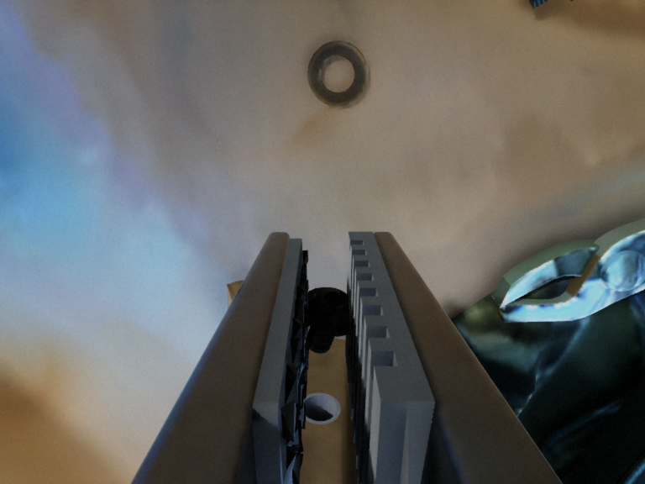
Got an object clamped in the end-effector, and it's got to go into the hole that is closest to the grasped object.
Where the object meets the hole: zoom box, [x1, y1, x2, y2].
[170, 224, 430, 484]
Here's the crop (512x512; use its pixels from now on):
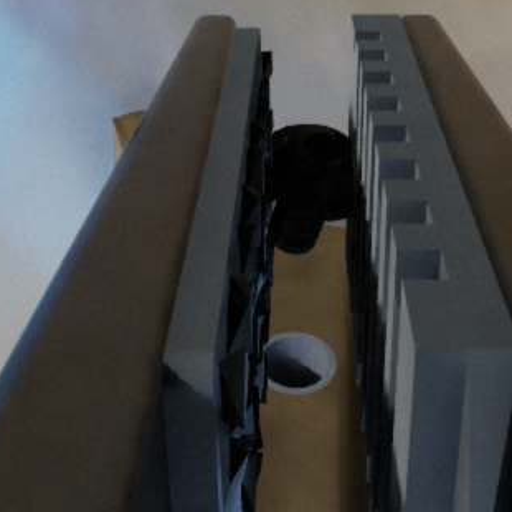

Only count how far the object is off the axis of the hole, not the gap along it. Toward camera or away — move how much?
1.8 mm away from the camera.

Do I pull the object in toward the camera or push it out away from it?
Push it out away from the camera, 1.8 mm.

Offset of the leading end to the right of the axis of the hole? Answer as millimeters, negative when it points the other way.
-1.0

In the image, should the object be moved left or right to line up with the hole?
Right

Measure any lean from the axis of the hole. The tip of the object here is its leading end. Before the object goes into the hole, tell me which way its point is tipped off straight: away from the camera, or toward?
Away

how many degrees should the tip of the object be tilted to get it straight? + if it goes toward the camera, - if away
+16°

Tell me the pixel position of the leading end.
[291, 236]

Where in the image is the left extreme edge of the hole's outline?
[260, 359]

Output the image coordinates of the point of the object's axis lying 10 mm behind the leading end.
[320, 160]

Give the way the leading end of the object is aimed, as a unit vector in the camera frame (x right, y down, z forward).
[-0.25, 0.78, 0.58]

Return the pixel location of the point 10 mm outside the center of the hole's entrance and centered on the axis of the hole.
[299, 277]

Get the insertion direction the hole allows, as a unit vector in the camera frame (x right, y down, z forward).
[-0.05, 0.94, 0.34]

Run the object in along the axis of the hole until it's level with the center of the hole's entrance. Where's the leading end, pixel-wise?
[283, 375]

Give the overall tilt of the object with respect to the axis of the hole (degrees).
20°
